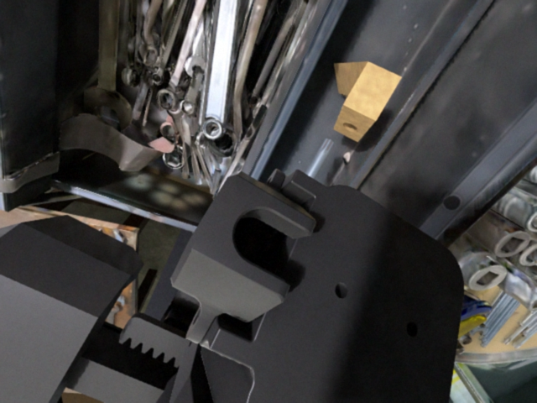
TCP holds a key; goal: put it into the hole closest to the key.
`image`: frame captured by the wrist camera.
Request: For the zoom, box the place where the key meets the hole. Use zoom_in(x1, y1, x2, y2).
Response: zoom_in(300, 90, 400, 190)
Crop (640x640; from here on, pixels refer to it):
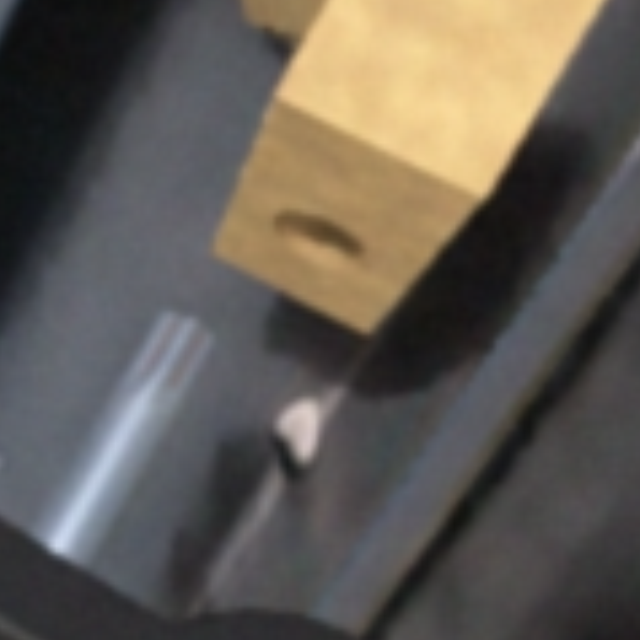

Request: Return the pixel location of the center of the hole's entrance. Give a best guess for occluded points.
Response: (320, 242)

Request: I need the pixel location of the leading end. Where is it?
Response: (189, 327)

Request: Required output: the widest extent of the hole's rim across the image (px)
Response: 106 px

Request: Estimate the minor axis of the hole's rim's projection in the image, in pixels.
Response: 43 px

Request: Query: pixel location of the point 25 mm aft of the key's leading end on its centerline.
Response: (82, 511)

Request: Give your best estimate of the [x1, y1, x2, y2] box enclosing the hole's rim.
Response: [272, 211, 370, 271]

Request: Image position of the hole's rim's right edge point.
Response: (368, 266)

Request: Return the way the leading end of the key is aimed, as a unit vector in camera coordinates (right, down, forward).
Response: [0.51, -0.86, 0.04]

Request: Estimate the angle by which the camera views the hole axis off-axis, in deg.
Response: 68°

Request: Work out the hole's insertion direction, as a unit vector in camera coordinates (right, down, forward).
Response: [0.50, -0.86, -0.04]

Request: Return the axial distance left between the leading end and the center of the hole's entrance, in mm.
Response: 14 mm

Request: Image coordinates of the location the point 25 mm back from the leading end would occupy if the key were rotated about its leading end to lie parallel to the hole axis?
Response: (80, 514)

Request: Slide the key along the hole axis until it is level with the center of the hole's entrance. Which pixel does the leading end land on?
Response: (250, 223)

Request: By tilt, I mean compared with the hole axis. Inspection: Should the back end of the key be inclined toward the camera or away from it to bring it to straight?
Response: The back end should be inclined 5° away from the camera.

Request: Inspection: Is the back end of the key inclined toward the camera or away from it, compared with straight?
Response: The back end is inclined 5° toward the camera.

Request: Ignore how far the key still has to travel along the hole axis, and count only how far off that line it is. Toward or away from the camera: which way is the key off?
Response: Away from the camera
